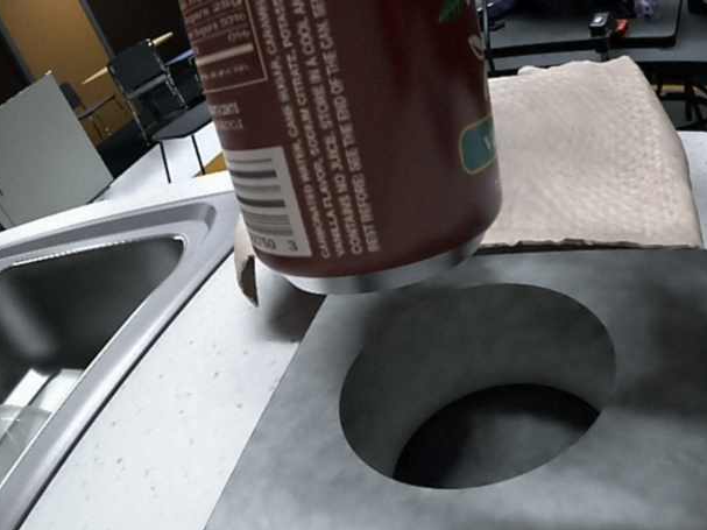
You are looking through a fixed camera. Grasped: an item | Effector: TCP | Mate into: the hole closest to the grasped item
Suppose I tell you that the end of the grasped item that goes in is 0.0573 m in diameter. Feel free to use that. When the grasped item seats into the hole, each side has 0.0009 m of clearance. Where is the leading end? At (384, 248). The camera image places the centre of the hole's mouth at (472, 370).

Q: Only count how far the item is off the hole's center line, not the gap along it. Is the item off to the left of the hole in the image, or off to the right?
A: It's off to the left.
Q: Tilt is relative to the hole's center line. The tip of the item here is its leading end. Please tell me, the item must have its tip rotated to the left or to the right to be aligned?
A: To the right.
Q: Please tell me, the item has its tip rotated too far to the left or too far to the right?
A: Too far to the left.
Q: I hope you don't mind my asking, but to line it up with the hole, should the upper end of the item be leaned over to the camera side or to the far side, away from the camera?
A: Camera side
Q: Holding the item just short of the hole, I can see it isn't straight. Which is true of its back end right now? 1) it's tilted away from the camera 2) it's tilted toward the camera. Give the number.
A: 1
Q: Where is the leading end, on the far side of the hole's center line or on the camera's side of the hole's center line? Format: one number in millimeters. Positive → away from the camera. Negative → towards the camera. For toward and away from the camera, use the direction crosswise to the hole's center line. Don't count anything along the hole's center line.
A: 33
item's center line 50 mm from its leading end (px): (336, 37)
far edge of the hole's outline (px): (441, 294)
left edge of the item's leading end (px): (285, 273)
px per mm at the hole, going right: 4.8
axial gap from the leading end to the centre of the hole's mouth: 16 mm
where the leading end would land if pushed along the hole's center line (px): (404, 300)
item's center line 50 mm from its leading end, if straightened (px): (302, 50)
